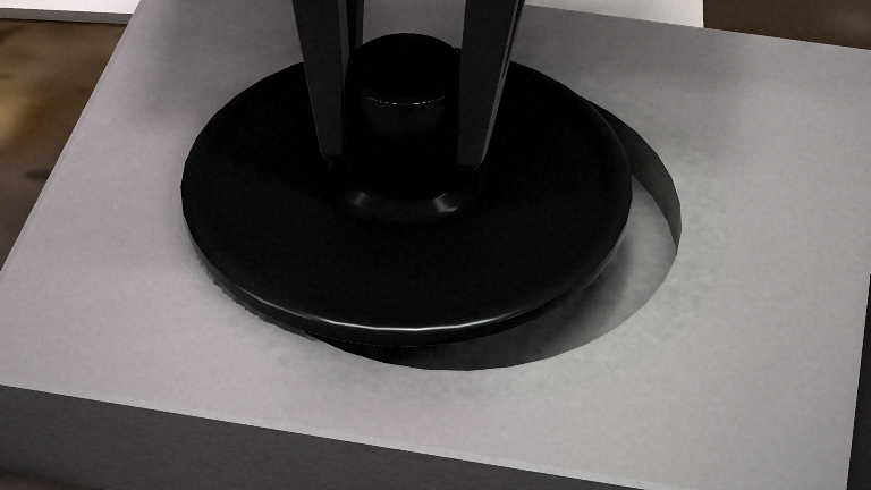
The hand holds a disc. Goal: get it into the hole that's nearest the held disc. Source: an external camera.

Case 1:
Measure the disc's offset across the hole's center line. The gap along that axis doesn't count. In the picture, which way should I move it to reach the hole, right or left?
right
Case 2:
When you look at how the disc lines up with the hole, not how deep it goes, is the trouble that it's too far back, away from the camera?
Yes
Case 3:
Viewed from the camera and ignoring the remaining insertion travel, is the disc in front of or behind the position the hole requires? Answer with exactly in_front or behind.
behind
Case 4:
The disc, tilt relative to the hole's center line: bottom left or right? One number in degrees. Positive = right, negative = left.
1
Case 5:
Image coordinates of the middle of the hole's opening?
[453, 209]
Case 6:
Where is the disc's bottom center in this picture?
[407, 193]
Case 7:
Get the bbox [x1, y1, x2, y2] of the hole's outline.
[226, 70, 681, 369]
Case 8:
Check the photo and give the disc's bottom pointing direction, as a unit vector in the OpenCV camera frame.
[0.00, 0.75, 0.66]
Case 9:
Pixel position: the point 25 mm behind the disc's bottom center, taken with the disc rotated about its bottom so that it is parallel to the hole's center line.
[407, 76]
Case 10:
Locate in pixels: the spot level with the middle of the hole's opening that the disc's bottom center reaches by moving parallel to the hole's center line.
[406, 196]
